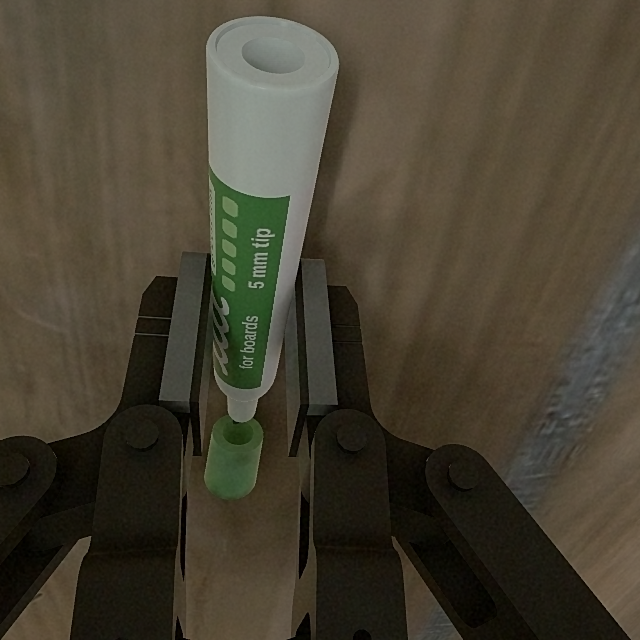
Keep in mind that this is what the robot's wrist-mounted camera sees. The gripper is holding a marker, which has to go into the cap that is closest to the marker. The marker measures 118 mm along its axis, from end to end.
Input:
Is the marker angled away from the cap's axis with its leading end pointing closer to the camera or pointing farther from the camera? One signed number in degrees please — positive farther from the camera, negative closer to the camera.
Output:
16
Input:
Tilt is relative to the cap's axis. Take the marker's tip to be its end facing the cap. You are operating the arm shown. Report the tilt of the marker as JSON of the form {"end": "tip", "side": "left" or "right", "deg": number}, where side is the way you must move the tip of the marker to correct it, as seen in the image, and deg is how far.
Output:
{"end": "tip", "side": "left", "deg": 2}
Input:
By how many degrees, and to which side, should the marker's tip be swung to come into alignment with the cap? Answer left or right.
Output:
2 degrees, left
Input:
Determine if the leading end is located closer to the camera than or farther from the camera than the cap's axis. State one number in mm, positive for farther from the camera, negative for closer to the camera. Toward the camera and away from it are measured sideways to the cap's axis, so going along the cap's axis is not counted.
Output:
0
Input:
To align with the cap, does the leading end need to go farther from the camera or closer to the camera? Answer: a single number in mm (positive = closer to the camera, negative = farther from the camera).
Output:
0
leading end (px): (238, 421)
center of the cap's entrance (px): (238, 432)
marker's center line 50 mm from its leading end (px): (245, 328)
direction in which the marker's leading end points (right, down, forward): [-0.15, 0.57, 0.81]
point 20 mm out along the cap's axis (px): (245, 386)
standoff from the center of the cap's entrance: 5 mm
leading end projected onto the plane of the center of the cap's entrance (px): (236, 431)
